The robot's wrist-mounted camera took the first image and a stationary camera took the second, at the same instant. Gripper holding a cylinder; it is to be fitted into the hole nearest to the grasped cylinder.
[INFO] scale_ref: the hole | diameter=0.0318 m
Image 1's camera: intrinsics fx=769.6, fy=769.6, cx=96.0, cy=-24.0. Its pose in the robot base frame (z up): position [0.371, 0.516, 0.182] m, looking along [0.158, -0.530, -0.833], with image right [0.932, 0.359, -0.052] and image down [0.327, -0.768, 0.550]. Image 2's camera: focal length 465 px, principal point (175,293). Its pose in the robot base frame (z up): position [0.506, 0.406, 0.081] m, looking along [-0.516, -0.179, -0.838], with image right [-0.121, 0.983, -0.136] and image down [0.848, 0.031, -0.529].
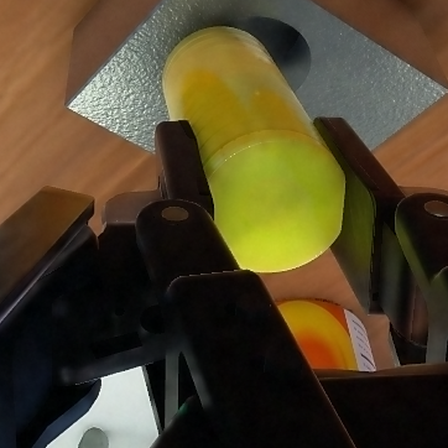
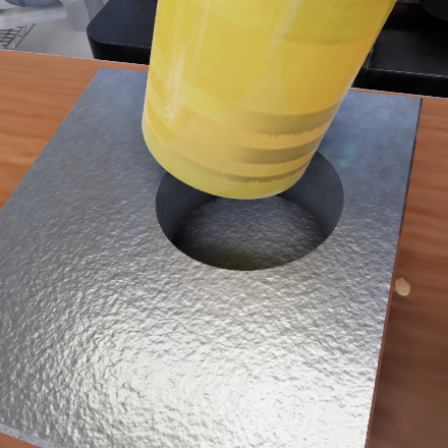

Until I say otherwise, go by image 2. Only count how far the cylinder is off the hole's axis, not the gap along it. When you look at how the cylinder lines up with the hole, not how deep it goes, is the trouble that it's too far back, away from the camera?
Yes

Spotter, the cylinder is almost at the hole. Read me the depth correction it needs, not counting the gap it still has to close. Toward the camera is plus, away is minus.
+8.6 mm

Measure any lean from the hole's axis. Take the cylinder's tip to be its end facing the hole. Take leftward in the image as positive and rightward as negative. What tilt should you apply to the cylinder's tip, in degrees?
-18°

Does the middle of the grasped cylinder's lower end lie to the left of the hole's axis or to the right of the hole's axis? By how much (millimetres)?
Left, 3.2 mm

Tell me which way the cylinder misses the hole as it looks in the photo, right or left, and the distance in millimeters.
Left, 3.2 millimeters
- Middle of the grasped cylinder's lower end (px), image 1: (217,77)
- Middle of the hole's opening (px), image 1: (250,64)
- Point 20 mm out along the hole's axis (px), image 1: (259,116)
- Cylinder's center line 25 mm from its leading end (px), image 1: (236,122)
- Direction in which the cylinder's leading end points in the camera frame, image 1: [-0.03, -0.28, 0.96]
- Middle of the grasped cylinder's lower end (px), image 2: (225,138)
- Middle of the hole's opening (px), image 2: (246,194)
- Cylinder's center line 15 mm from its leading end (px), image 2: (252,55)
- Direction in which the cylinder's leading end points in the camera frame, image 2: [-0.17, 0.52, 0.83]
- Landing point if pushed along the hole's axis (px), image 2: (227,161)
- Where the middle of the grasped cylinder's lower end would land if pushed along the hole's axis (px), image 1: (215,65)
